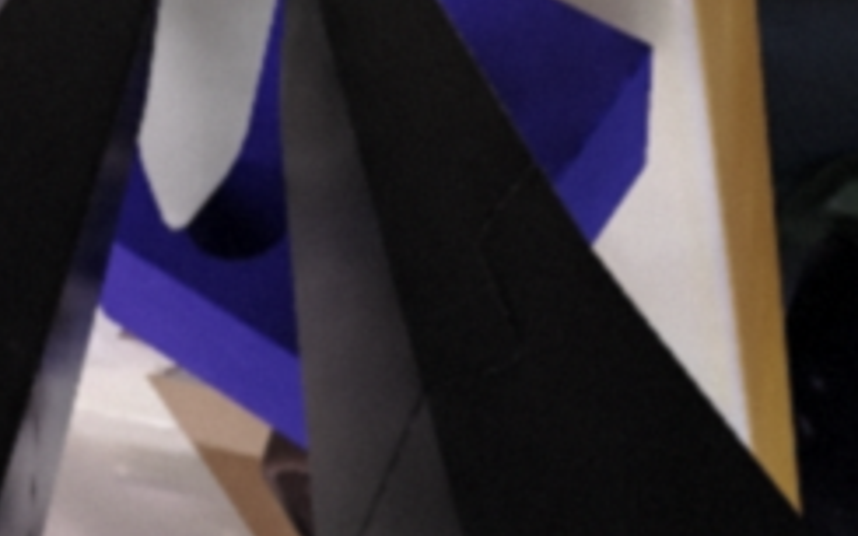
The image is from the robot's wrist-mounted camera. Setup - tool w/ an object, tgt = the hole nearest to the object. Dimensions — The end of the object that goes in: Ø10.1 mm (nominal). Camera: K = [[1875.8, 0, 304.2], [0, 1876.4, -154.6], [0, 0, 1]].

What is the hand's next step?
Swing the object's tail end 12.6° left and 5.4° to the far side, pivoting on its leading end. Move the object 6.9 mm right and 4.8 mm to the far side. Then guide it straight in.
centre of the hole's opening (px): (238, 209)
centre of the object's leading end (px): (174, 229)
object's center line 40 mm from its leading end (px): (209, 13)
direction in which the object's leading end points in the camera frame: [-0.13, 0.62, 0.78]
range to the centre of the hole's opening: 20.4 cm
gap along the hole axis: 8.3 mm
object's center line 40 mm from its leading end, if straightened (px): (98, 2)
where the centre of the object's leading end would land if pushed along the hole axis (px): (187, 267)
